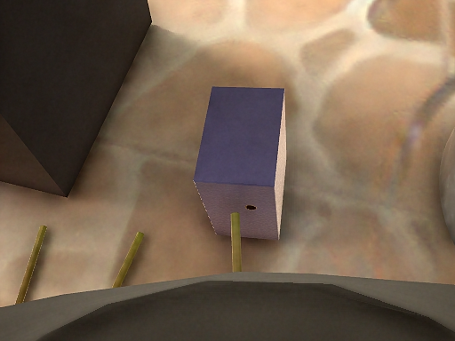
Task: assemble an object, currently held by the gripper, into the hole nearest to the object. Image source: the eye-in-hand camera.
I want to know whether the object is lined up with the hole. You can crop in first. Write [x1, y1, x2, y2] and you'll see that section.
[170, 170, 270, 270]
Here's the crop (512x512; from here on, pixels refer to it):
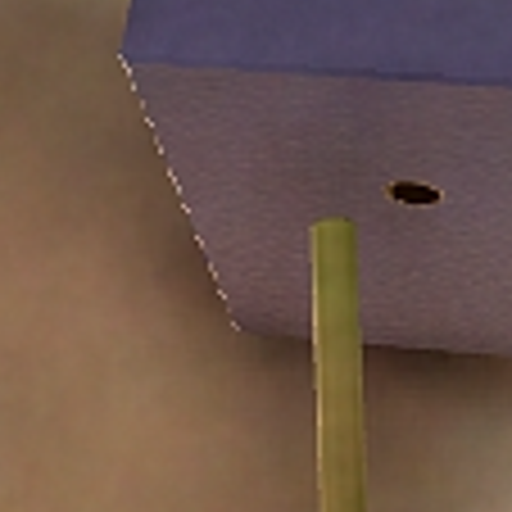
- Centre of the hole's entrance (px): x=413, y=193
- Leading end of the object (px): x=333, y=226
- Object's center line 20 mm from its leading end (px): x=339, y=457
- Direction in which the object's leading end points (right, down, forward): [-0.01, -0.88, 0.47]
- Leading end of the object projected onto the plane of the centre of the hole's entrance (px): x=343, y=162
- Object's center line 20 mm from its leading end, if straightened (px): x=300, y=454

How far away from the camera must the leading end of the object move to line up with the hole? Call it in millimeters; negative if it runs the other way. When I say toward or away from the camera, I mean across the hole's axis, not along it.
+4.6

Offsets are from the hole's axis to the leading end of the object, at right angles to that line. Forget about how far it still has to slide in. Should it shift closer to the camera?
No

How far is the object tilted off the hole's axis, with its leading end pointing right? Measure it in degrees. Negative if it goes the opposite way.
-9

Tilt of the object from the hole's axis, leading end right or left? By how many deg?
Left, 9°

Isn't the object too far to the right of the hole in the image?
No
